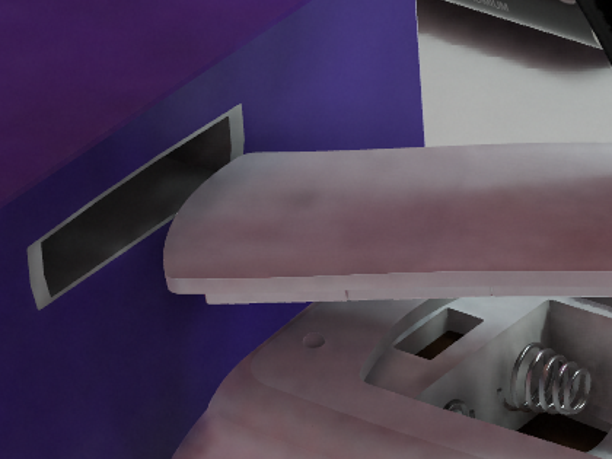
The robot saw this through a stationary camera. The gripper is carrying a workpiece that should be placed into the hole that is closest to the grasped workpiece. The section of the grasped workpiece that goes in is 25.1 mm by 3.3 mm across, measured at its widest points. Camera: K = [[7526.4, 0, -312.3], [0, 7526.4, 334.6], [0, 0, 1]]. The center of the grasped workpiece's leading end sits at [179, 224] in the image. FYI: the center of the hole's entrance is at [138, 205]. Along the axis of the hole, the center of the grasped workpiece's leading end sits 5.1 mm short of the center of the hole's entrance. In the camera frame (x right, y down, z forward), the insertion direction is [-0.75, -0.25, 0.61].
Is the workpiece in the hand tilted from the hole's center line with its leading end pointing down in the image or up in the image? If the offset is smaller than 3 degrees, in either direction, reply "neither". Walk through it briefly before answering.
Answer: Leading end at [179, 224]
30 mm back along its center line: [492, 220]
If it were straight, that would be at [444, 304]
The difference has a component of 95.5 px up in the image
At about 11.12 px/mm, that's 95.5 / 11.12 = 8.6 mm
Its tail end leans asin(8.6 / 30) = 17° that way, so its leading end points down in the image
Answer: Down
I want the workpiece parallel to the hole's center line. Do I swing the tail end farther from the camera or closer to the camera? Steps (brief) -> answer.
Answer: If it were straight, the workpiece would be seen about 56° from end-on
It's seen about 70° from end-on
Its tail end leans 70 - 56 = 14° farther from the camera, so its leading end points closer to the camera
Answer: Closer
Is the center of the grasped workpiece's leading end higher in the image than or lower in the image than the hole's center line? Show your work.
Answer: Leading end at [179, 224], hole at [138, 205]
Gap along the axis ≈ 5.1 mm
Pushed straight in, it lands at [135, 211]
Its miss has a component of 6.6 px down in the image
Scale that way ≈ 10.83 px/mm
Offset = 6.6 / 10.83 = 0.6 mm
Answer: Lower
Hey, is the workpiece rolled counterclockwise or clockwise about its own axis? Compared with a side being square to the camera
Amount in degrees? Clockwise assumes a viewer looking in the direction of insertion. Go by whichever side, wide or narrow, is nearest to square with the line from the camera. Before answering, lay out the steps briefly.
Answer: Across its leading end, its midline runs from [176, 212] to [181, 236]
Square to the camera, that would run from [178, 211] to [179, 238]
So it's rolled about 27° counterclockwise
Answer: Counterclockwise, 27 degrees
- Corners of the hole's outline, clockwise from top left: [40, 239], [228, 111], [233, 172], [46, 301]
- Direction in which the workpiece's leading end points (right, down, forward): [-0.92, 0.01, 0.40]
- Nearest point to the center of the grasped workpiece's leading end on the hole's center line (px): [181, 218]
